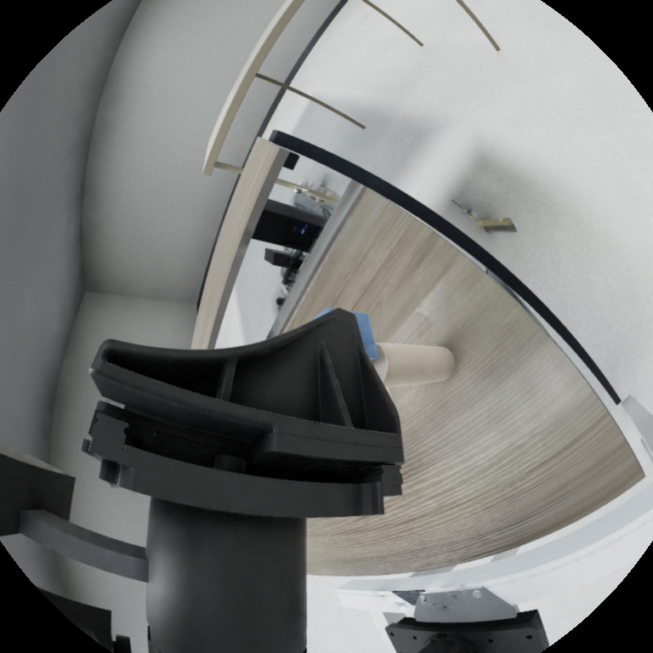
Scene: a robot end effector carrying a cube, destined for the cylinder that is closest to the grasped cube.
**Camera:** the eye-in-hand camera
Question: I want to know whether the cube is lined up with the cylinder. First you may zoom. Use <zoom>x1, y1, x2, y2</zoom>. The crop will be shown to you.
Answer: <zoom>290, 270, 450, 430</zoom>
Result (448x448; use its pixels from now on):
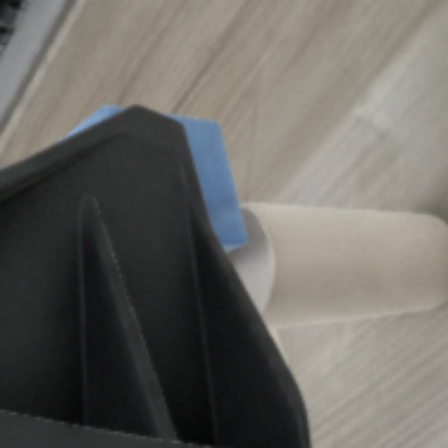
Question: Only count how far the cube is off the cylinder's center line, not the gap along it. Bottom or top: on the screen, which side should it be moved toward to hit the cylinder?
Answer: bottom
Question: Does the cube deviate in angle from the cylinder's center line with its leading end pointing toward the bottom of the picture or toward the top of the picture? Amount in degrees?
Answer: 0°
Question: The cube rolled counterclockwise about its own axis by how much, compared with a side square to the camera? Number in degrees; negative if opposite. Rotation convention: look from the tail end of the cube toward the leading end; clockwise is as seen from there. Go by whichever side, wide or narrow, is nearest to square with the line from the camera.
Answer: +23
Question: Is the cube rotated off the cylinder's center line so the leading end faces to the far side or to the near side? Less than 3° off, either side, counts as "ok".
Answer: ok
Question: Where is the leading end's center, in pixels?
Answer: (188,205)
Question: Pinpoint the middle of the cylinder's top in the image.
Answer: (223,267)
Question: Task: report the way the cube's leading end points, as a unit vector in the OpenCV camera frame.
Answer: [0.82, 0.08, 0.57]
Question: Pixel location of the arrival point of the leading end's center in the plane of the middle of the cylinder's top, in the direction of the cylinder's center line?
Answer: (225,207)
